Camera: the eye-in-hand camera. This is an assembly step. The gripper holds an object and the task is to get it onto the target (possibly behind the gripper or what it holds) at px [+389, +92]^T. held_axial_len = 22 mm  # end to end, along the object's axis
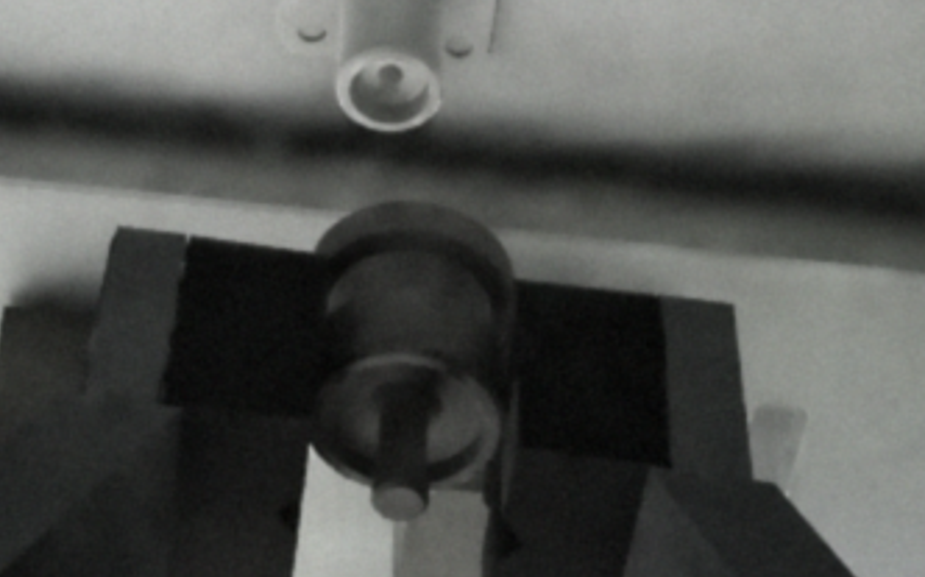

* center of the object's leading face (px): [411, 276]
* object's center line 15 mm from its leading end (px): [403, 426]
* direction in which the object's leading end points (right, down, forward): [0.09, -0.54, 0.84]
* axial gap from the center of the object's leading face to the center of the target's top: 17.8 mm
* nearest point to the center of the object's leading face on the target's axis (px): [384, 246]
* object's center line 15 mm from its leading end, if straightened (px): [408, 429]
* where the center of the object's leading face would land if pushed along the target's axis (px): [414, 120]
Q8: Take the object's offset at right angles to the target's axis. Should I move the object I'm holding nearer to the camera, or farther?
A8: I should move it nearer.
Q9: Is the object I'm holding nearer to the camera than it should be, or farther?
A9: It's farther than it should be.
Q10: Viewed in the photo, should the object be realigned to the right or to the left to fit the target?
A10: Left
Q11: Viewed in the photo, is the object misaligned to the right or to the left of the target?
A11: Right
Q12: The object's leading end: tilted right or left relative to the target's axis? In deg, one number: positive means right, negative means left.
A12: 1
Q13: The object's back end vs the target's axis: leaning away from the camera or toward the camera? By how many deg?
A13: 1 degree toward
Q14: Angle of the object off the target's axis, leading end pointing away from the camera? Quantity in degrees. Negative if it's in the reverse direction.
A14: 1
